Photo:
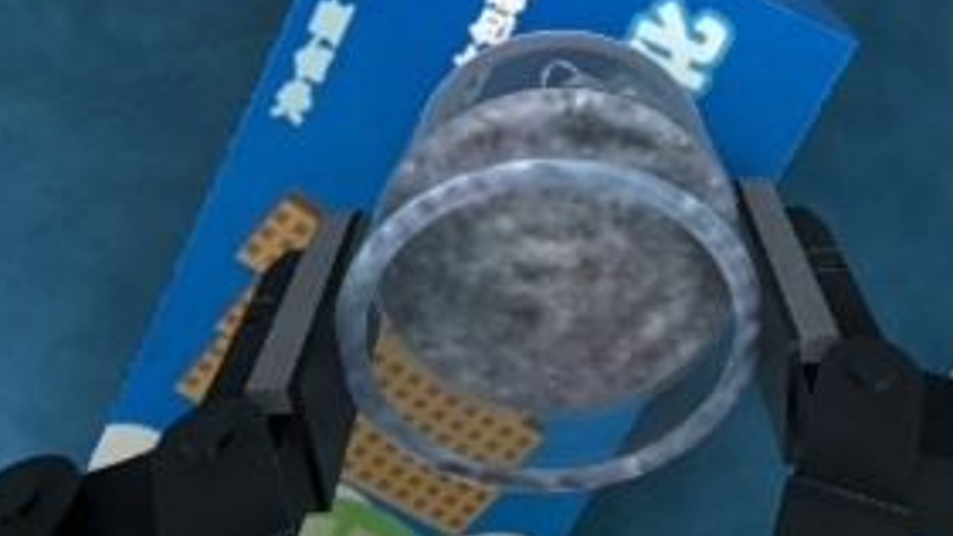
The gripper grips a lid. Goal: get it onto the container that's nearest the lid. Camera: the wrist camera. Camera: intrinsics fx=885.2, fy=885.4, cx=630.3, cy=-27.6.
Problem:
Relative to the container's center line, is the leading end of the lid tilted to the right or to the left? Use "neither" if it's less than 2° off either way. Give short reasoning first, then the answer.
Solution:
Leading end at (553, 311)
10 mm back along its center line: (552, 363)
If it were straight, that would be at (552, 357)
The difference has a component of 0.5 px to the right
At about 7.3 px/mm, that's 0.5 / 7.3 = 0.1 mm
Its back end leans asin(0.1 / 10) = 1° that way, so its leading end points to the left
=> neither
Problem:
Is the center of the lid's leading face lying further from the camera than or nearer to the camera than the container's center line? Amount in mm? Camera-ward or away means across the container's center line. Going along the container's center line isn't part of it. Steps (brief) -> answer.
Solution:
Leading end at (553, 311), container at (560, 258)
Gap along the axis ≈ 7.3 mm
Pushed straight on, it lands at (554, 281)
Its miss has a component of 22.8 px further from the camera
Scale that way ≈ 5.65 px/mm
Offset = 22.8 / 5.65 = 4.0 mm
=> further, 4.0 mm
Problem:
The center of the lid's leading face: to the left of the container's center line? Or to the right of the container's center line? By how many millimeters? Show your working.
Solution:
Leading end at (553, 311), container at (560, 258)
Gap along the axis ≈ 7.3 mm
Pushed straight on, it lands at (554, 281)
Its miss has a component of 5.4 px to the left
Scale that way ≈ 6.45 px/mm
Offset = 5.4 / 6.45 = 0.8 mm
=> left, 0.8 mm
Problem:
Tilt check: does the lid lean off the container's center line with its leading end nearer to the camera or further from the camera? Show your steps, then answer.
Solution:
If it were straight, the lid would be seen about 36° from end-on
It's seen about 43° from end-on
Its back end leans 43 - 36 = 7° further from the camera, so its leading end points nearer to the camera
=> nearer
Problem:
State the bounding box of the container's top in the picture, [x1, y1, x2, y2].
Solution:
[369, 83, 747, 415]
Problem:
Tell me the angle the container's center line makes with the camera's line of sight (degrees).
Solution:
33°
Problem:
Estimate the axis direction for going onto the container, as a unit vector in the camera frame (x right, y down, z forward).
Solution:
[-0.07, -0.26, 0.96]
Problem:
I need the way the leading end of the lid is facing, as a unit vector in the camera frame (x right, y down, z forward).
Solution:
[-0.07, -0.37, 0.92]
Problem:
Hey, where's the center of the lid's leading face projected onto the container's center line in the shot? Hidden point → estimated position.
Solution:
(559, 287)
